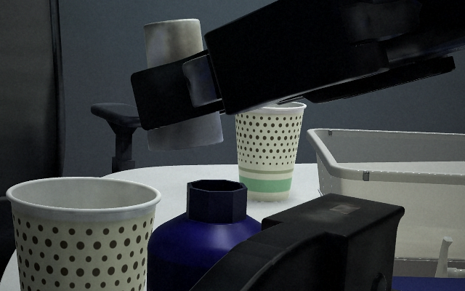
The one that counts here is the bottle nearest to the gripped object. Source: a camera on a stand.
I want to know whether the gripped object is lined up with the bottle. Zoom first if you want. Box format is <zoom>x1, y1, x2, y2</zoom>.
<zoom>70, 0, 310, 240</zoom>
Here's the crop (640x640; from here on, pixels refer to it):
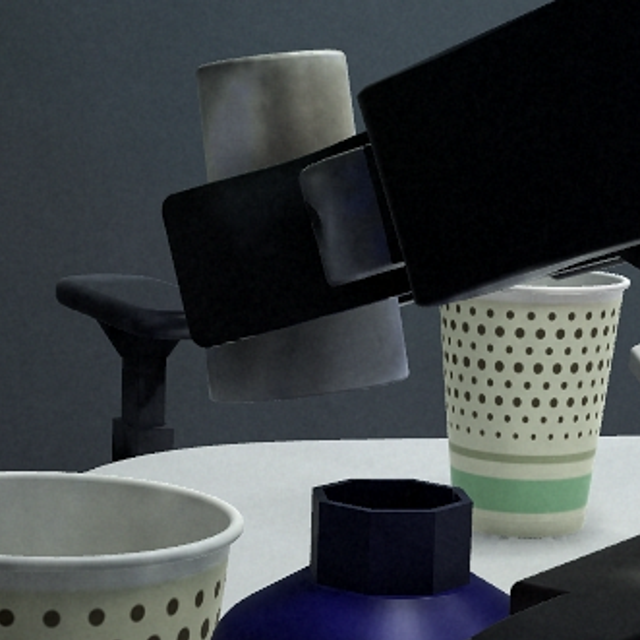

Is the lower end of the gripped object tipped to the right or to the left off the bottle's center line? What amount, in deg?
8.7° right

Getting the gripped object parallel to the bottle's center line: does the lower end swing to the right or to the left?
left

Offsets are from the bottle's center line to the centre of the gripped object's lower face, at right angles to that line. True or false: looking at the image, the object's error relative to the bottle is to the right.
False

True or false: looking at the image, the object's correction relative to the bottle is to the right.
True

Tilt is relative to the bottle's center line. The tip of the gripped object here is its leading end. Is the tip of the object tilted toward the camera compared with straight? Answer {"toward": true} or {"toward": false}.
{"toward": true}

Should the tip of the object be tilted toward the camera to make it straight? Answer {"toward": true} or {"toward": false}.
{"toward": false}

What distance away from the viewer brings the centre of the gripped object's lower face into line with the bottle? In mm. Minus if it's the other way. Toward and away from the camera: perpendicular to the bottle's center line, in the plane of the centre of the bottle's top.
-7.5

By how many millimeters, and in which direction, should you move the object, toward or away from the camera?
7.5 mm toward the camera

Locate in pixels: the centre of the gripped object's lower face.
(310, 388)

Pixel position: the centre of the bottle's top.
(392, 494)

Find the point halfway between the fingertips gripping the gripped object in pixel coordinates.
(242, 264)

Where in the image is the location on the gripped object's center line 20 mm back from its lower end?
(293, 249)

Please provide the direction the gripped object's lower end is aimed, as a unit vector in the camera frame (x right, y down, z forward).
[0.12, 0.99, 0.10]

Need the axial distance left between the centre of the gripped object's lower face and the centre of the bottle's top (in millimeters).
13.5

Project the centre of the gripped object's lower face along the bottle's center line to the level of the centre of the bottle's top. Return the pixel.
(307, 480)
